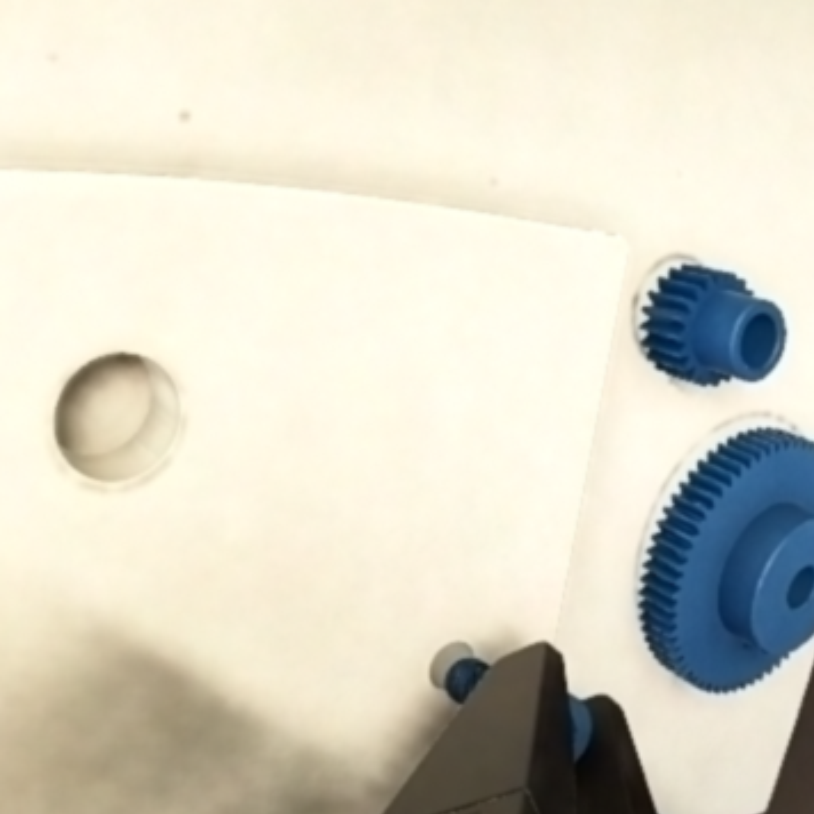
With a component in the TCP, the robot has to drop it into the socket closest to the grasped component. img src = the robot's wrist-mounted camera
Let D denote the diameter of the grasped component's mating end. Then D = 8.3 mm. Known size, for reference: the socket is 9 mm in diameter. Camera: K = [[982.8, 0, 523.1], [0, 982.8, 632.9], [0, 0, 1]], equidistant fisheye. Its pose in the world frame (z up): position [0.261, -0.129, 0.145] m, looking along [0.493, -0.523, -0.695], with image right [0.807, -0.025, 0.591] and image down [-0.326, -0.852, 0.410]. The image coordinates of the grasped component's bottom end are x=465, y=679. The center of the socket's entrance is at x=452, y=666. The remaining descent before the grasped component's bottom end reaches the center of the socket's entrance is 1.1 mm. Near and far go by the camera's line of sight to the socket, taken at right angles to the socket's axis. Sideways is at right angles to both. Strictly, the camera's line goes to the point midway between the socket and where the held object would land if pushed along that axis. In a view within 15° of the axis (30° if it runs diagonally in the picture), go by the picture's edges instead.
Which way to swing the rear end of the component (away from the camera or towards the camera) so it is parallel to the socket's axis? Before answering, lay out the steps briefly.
Leading end at x=465, y=679
10 mm back along its center line: x=495, y=697
If it were straight, that would be at x=499, y=706
The difference has a component of 7.1 px towards the camera
At about 4.13 px/mm, that's 7.1 / 4.13 = 1.7 mm
Its rear end leans asin(1.7 / 10) = 10° that way, so its leading end points away from the camera
Final answer: Away
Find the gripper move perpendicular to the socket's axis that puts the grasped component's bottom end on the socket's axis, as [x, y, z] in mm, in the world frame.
[-1.8, 2.9, 0.0]
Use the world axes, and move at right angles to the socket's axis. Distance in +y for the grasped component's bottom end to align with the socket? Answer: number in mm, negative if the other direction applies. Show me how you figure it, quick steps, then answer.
Move down in the image ≈ -0.3 mm, along [-0.79, -0.61, 0.00]
Move away from the camera ≈ -3.3 mm, along [0.61, -0.79, 0.00]
y: -0.3 × -0.61 + -3.3 × -0.79 = 2.8 mm
Final answer: +2.8
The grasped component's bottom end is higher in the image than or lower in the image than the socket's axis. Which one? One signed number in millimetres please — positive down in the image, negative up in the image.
+0.3
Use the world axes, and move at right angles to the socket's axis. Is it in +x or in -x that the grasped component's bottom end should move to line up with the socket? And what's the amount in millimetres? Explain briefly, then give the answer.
Move down in the image ≈ -0.3 mm, along [-0.79, -0.61, 0.00]
Move away from the camera ≈ -3.3 mm, along [0.61, -0.79, 0.00]
x: -0.3 × -0.79 + -3.3 × 0.61 = -1.8 mm
Final answer: 1.8 mm -x
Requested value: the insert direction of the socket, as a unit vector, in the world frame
[0.00, 0.00, -1.00]
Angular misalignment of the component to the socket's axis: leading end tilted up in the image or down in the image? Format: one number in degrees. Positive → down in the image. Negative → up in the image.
+4
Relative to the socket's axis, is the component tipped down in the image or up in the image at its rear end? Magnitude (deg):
4 degrees up
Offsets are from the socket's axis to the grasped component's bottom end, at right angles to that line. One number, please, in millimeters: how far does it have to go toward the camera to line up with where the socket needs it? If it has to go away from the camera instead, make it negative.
+3.3 mm
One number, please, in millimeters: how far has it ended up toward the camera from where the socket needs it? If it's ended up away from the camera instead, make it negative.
-3.3 mm
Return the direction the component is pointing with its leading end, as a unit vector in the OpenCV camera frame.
[-0.54, -0.27, 0.80]
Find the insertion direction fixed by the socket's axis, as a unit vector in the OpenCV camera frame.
[-0.59, -0.41, 0.70]
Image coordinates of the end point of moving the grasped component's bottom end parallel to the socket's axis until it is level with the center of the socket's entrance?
x=462, y=676
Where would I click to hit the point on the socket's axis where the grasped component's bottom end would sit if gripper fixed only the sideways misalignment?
x=456, y=669
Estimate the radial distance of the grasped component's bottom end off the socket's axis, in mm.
3.4
